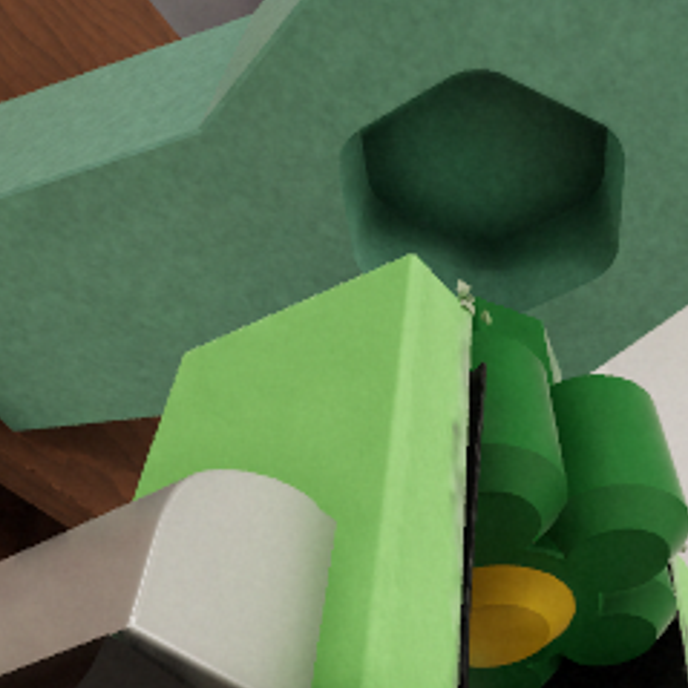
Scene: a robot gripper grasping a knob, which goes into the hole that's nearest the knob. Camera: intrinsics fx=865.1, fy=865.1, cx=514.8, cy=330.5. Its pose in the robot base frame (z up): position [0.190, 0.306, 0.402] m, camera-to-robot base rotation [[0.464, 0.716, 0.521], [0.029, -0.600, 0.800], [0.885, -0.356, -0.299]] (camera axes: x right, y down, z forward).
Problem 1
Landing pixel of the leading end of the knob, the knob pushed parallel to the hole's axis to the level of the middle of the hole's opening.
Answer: [471, 214]
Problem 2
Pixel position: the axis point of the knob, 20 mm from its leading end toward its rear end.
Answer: [480, 506]
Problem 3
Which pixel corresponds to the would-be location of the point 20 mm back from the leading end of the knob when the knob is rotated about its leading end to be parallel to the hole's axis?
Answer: [464, 512]
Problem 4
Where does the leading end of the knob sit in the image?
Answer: [467, 368]
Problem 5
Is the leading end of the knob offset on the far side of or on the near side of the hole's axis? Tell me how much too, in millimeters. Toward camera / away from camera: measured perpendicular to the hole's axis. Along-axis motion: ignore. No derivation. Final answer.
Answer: Far side, 0.5 mm
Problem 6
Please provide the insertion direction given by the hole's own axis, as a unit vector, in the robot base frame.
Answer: [-0.12, 0.99, 0.00]
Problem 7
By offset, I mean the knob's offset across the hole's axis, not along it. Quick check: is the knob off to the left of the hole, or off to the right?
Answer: It's off to the left.
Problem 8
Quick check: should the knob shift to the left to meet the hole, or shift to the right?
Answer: It should shift to the right.
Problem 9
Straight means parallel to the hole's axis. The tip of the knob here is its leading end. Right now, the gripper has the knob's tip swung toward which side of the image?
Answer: Left
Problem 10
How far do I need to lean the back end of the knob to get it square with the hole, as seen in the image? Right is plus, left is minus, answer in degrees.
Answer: -4°
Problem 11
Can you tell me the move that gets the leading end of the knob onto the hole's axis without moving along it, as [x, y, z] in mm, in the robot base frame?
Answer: [0.4, 0.1, 1.9]
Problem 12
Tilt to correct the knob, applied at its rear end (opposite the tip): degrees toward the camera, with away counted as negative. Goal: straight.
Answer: -3°
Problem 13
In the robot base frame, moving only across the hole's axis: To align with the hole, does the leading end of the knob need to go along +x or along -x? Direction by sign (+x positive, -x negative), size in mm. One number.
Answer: +0.4
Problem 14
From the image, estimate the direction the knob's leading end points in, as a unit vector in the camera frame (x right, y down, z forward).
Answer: [-0.10, -0.64, 0.76]
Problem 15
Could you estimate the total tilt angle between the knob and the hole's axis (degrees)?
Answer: 5 deg
